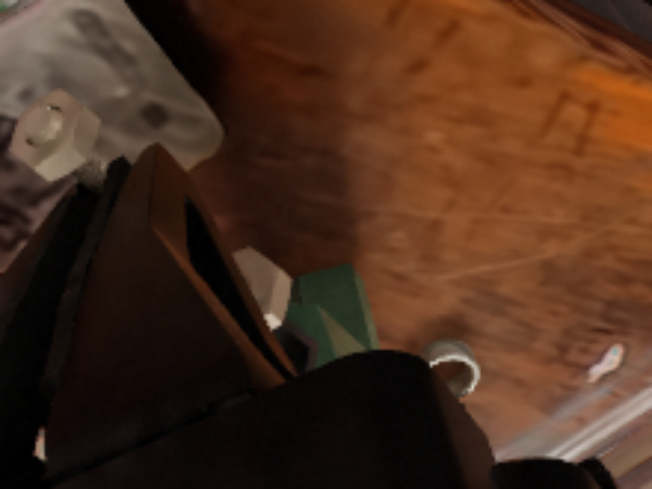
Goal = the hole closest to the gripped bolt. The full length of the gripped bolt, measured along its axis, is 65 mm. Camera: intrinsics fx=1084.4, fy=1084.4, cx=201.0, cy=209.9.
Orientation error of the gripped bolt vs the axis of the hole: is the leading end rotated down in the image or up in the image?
Down
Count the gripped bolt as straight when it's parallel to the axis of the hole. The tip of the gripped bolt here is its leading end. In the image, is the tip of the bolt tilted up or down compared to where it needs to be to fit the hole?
down
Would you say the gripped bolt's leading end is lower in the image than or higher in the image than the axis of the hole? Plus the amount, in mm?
Higher, 5.5 mm
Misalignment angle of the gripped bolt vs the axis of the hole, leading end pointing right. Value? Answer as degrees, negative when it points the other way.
4.1
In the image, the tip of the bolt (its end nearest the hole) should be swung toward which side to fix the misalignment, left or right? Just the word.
left
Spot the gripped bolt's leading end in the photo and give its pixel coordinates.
(253,301)
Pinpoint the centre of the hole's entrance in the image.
(269,366)
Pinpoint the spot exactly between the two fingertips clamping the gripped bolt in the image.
(130,188)
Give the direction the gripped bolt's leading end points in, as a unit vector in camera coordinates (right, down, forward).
[0.49, 0.44, 0.75]
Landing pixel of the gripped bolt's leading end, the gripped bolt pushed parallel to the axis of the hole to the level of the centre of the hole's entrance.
(296,336)
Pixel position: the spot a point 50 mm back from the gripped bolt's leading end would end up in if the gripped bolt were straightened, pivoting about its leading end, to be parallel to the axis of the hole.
(119,192)
